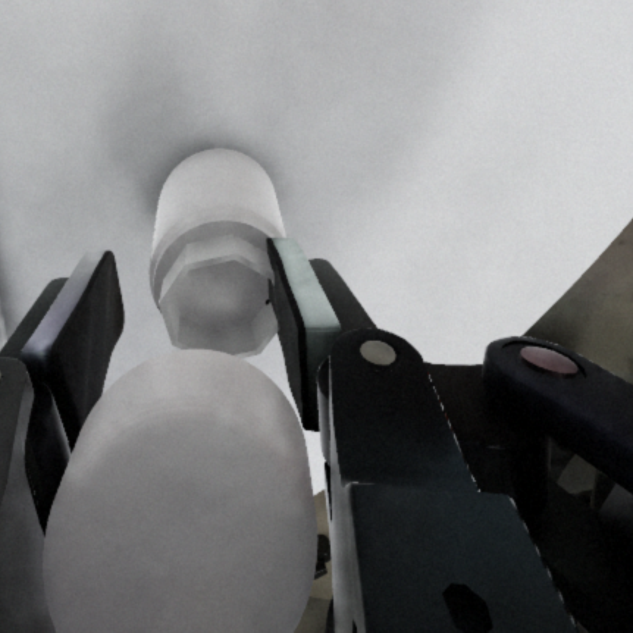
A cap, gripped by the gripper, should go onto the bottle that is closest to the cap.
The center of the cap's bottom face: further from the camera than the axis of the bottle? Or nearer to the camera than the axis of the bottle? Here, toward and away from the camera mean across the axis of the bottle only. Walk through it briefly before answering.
Leading end at (190, 476), bottle at (224, 311)
Gap along the axis ≈ 34.3 mm
Pushed straight on, it lands at (195, 324)
Its miss has a component of 11.5 px further from the camera
Scale that way ≈ 3.93 px/mm
Offset = 11.5 / 3.93 = 2.9 mm
Answer: Further

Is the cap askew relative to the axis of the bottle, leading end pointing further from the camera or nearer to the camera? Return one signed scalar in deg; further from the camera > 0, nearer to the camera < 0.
24

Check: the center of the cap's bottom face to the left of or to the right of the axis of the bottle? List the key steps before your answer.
Leading end at (190, 476), bottle at (224, 311)
Gap along the axis ≈ 34.3 mm
Pushed straight on, it lands at (195, 324)
Its miss has a component of 28.6 px to the left
Scale that way ≈ 4.62 px/mm
Offset = 28.6 / 4.62 = 6.2 mm
Answer: Left

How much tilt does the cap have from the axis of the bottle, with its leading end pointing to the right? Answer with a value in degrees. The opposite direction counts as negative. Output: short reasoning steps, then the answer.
Leading end at (190, 476)
10 mm back along its center line: (185, 528)
If it were straight, that would be at (187, 561)
The difference has a component of 1.2 px to the left
At about 8.96 px/mm, that's 1.2 / 8.96 = 0.1 mm
Its back end leans asin(0.1 / 10) = 1° that way, so its leading end points to the right
Answer: 1

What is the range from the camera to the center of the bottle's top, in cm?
8.9 cm
